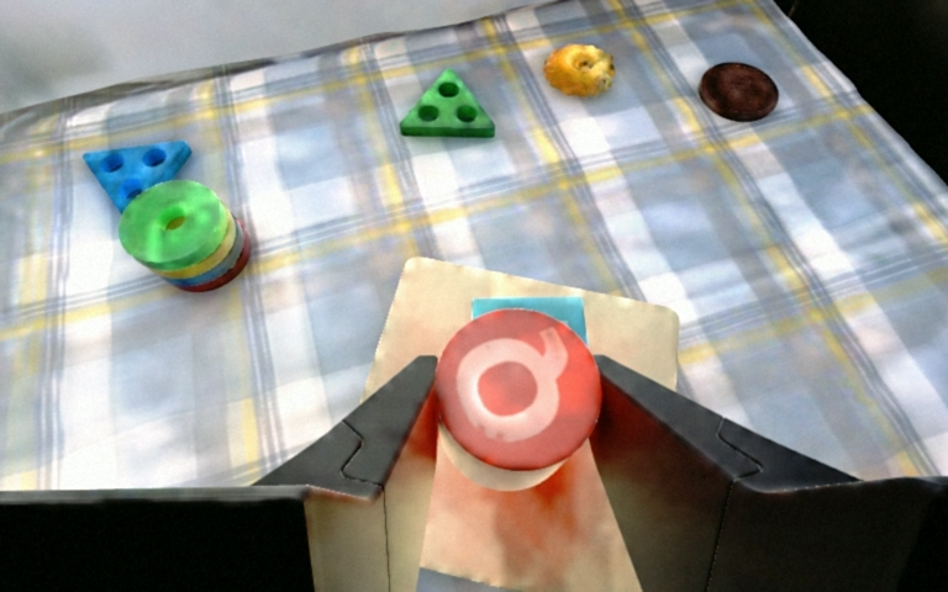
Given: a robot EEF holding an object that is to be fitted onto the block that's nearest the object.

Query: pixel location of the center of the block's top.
(531, 348)
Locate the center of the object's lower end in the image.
(505, 420)
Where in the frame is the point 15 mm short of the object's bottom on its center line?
(511, 403)
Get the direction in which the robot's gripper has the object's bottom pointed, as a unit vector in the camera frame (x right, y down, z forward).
[-0.04, 0.45, 0.89]
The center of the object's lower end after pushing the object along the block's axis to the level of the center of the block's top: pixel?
(504, 423)
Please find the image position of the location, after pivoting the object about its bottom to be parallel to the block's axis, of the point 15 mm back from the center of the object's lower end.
(510, 403)
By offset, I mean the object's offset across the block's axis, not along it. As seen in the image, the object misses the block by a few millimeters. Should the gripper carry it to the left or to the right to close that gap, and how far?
To the right, 1.1 mm
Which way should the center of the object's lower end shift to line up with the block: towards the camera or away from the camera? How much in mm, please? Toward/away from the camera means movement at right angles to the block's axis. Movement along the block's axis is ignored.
20.0 mm away
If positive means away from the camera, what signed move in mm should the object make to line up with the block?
+20.0 mm
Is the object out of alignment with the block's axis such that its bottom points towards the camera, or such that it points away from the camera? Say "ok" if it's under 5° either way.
ok
